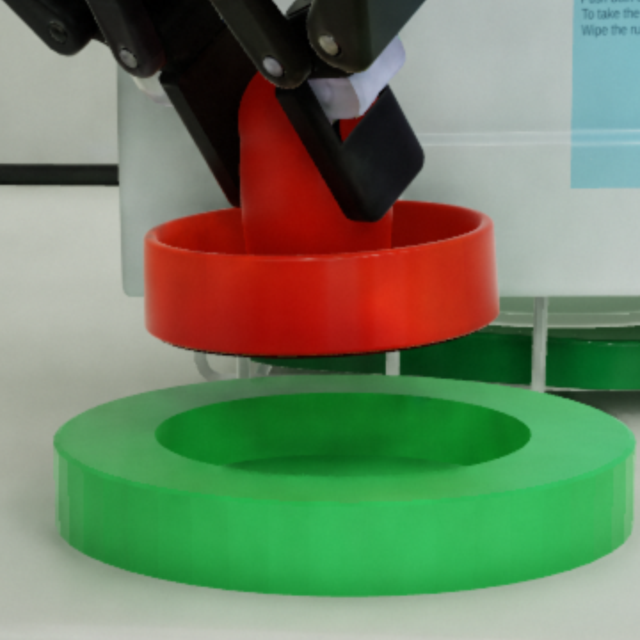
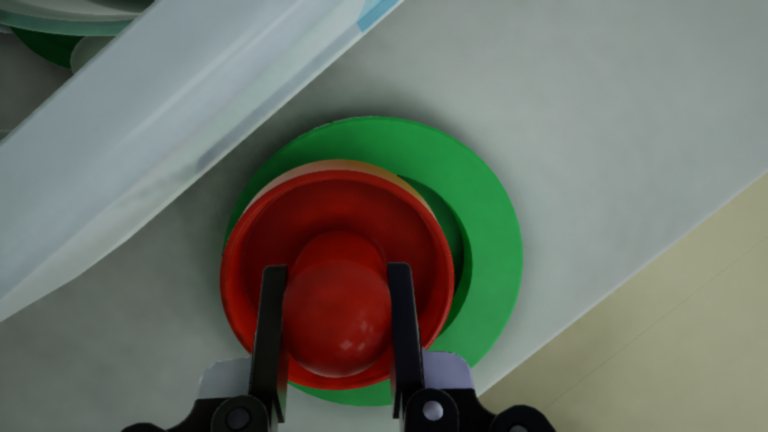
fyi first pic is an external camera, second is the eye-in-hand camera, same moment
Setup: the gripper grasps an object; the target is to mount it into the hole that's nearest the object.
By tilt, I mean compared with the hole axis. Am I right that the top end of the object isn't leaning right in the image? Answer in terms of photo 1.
Yes
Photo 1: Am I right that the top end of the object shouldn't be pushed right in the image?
No
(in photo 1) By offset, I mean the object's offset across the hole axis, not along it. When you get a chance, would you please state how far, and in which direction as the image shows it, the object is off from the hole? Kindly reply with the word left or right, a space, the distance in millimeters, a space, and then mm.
left 4.3 mm
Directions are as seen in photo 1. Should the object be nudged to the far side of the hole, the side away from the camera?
No
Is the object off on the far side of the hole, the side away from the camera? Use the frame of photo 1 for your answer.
Yes
